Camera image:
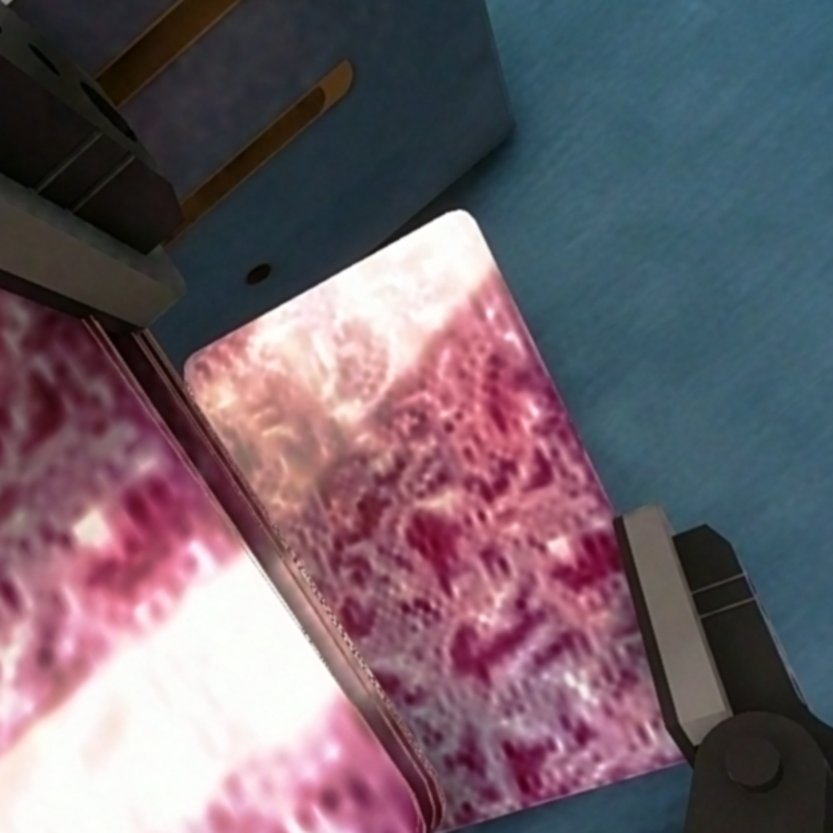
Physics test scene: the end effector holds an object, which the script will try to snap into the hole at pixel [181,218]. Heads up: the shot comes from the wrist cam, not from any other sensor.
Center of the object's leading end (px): (312, 290)
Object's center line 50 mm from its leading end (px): (434, 574)
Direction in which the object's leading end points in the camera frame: [-0.40, -0.91, 0.13]
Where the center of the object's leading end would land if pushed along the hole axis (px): (250, 208)
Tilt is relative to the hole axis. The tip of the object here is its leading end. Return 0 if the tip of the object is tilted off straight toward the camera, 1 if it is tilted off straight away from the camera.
0
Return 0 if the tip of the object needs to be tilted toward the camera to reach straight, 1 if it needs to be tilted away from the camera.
1
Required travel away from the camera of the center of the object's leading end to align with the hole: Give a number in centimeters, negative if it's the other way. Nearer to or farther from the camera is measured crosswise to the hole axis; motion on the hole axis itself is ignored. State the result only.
-0.9
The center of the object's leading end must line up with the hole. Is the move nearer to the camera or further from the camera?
Nearer
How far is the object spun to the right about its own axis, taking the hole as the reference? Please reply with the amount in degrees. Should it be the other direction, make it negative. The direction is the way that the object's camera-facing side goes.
-9
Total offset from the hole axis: 1.4 cm
